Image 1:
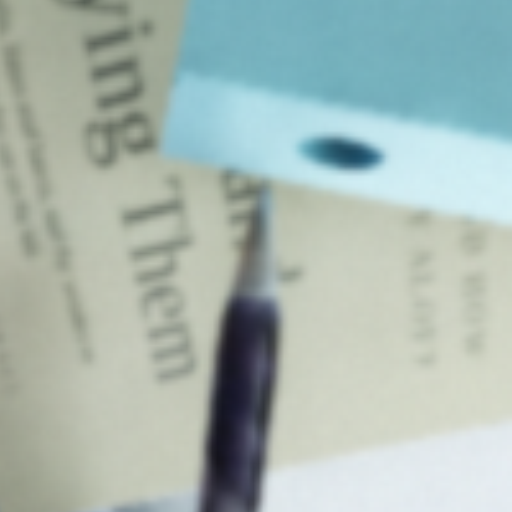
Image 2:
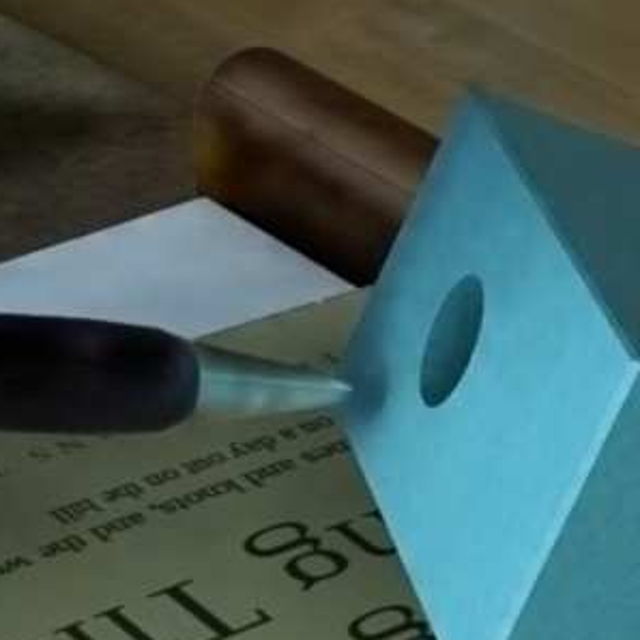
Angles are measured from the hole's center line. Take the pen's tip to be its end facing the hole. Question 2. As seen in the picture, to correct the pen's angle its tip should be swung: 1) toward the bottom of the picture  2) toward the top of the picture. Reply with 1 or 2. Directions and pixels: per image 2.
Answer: 1

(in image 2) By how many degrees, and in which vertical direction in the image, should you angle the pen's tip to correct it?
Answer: 14.7° down

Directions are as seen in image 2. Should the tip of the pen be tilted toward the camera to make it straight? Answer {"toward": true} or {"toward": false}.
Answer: {"toward": true}

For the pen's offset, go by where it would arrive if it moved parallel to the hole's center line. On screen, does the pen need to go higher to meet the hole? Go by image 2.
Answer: Yes

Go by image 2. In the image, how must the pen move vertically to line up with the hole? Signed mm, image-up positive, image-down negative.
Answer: +6.6 mm

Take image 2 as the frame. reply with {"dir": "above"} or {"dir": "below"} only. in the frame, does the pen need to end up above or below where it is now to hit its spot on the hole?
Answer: {"dir": "above"}

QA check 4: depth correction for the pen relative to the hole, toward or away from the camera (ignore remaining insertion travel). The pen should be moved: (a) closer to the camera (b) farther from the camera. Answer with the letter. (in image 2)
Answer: a
